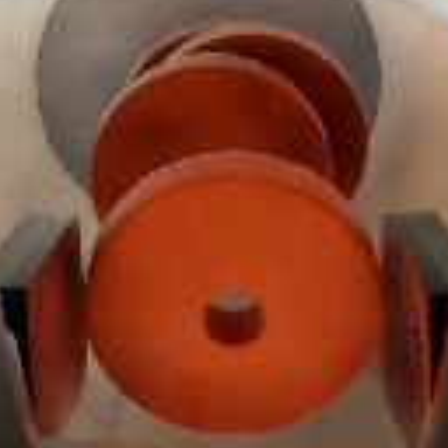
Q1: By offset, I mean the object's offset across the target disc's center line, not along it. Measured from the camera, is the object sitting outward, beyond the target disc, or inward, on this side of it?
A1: Outward
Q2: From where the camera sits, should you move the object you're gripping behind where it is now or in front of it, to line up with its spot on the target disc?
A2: In front
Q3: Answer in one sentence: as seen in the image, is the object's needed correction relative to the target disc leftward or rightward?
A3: Its needed correction is leftward.
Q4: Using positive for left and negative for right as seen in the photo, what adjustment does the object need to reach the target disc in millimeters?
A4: +3.1 mm
